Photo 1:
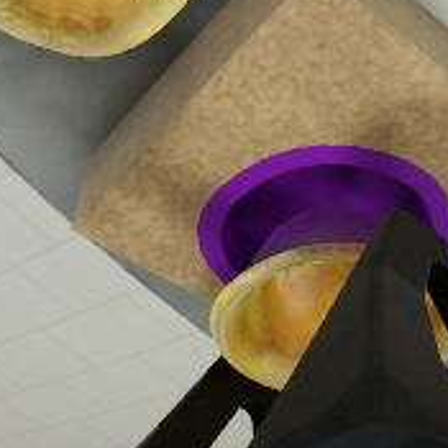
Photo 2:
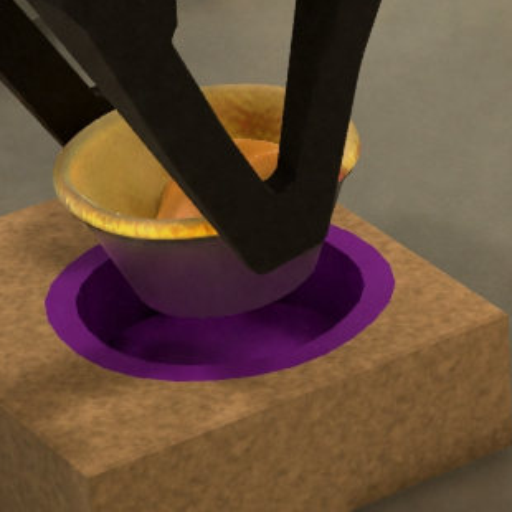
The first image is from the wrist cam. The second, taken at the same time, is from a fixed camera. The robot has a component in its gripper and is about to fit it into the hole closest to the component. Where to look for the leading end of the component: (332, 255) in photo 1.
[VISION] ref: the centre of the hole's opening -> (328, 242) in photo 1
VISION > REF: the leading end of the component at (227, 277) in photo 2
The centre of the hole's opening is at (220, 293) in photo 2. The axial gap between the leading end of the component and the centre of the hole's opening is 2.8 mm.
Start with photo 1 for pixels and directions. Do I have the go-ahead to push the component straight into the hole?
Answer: No. Tilt the component's tail end 5° away from the camera, pivoting on its leading end. Then guide it straight in.
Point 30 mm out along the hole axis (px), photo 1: (338, 352)
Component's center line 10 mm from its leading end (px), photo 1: (335, 286)
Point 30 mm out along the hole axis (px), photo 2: (208, 137)
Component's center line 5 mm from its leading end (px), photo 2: (222, 251)
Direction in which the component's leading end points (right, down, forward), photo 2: [0.13, 0.89, 0.43]
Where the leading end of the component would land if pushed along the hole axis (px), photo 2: (228, 291)
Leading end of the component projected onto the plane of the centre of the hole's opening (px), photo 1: (331, 245)
